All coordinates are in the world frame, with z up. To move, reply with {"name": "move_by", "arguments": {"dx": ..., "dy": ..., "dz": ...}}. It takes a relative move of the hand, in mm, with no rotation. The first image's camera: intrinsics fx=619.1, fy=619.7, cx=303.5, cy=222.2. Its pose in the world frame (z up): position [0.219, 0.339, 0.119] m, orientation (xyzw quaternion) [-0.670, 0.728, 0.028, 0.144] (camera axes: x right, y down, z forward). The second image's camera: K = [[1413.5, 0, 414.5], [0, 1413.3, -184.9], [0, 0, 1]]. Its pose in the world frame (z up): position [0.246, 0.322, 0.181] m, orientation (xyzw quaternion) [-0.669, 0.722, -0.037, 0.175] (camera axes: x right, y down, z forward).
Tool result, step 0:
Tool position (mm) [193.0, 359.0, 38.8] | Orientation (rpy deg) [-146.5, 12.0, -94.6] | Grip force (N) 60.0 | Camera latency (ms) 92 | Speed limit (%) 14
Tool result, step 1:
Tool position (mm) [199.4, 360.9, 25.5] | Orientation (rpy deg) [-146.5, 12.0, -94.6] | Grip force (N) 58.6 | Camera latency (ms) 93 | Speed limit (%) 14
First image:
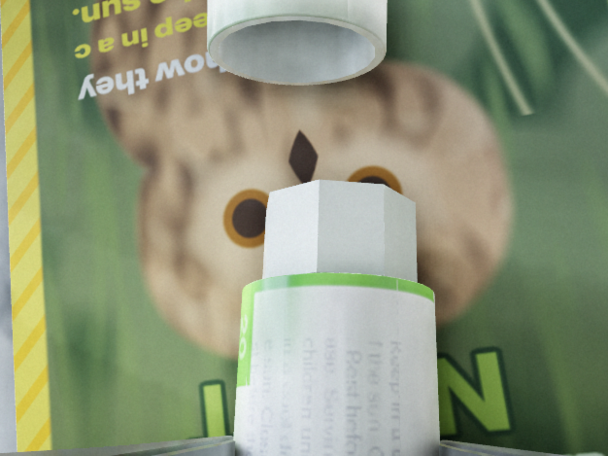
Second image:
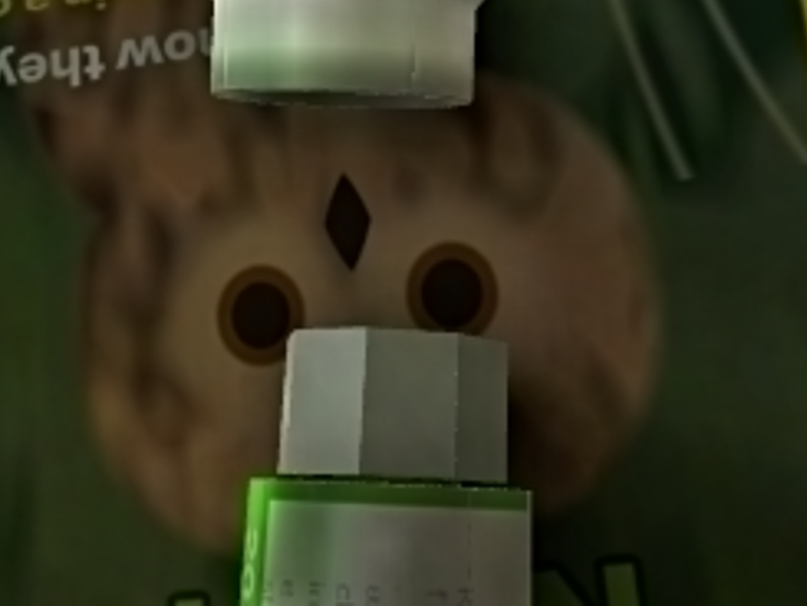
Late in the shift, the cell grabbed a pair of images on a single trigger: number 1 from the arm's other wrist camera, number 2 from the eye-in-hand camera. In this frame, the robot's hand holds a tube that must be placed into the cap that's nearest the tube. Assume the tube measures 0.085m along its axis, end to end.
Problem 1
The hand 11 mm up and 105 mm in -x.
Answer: {"name": "move_by", "arguments": {"dx": -105.0, "dy": 0.0, "dz": 11.0}}
